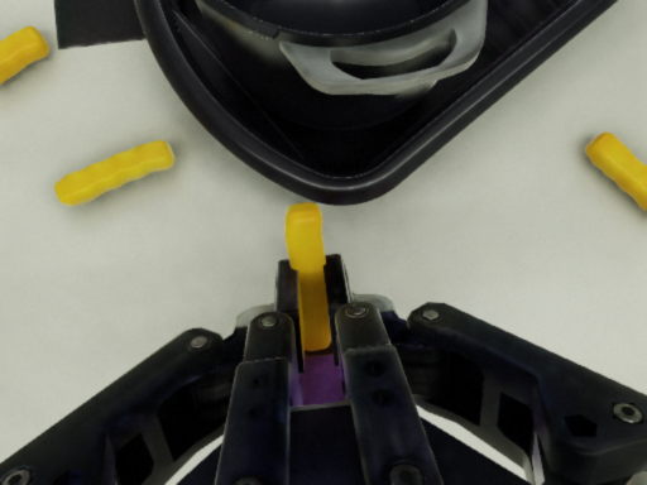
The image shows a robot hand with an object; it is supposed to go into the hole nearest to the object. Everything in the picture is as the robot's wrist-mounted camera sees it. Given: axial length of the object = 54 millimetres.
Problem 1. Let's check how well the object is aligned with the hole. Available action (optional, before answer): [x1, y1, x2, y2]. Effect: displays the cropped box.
[240, 230, 440, 430]
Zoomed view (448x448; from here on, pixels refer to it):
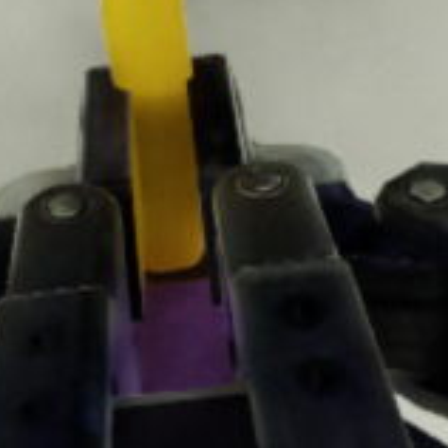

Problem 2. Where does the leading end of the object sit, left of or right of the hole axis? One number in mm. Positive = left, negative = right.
2

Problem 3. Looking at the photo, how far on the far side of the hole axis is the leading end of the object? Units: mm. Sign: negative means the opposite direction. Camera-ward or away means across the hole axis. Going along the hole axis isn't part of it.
-4

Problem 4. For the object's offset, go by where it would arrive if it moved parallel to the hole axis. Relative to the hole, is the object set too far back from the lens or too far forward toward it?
Too far forward toward the lens, 4 mm.

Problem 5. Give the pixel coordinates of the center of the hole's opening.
(179, 254)

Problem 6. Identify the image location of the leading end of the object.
(169, 257)

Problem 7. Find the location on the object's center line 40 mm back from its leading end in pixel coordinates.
(147, 35)

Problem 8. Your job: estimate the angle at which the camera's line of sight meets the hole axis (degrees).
54°

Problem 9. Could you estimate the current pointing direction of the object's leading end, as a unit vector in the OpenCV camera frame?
[0.07, 0.91, 0.42]

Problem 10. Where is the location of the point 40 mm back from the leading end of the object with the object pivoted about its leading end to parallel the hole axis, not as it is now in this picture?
(148, 35)

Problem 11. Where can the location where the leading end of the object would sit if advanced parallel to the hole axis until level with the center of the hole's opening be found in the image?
(170, 271)
